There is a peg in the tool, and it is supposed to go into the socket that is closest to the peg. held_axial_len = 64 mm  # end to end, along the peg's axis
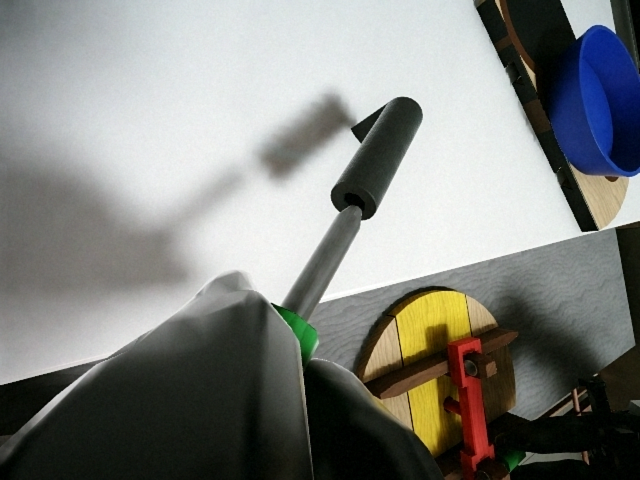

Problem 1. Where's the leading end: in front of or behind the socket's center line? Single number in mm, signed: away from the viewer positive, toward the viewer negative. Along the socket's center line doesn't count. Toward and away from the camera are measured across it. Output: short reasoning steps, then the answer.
Leading end at (355, 209), socket at (352, 202)
Gap along the axis ≈ 6.5 mm
Pushed straight in, it lands at (363, 195)
Its miss has a component of 12.2 px toward the viewer
Scale that way ≈ 2.21 px/mm
Offset = 12.2 / 2.21 = 5.5 mm
Answer: -5.5
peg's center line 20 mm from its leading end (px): (325, 261)
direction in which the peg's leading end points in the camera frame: [0.45, -0.71, 0.54]
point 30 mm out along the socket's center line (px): (309, 277)
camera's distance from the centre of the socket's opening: 10.3 cm
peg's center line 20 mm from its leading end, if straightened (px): (326, 262)
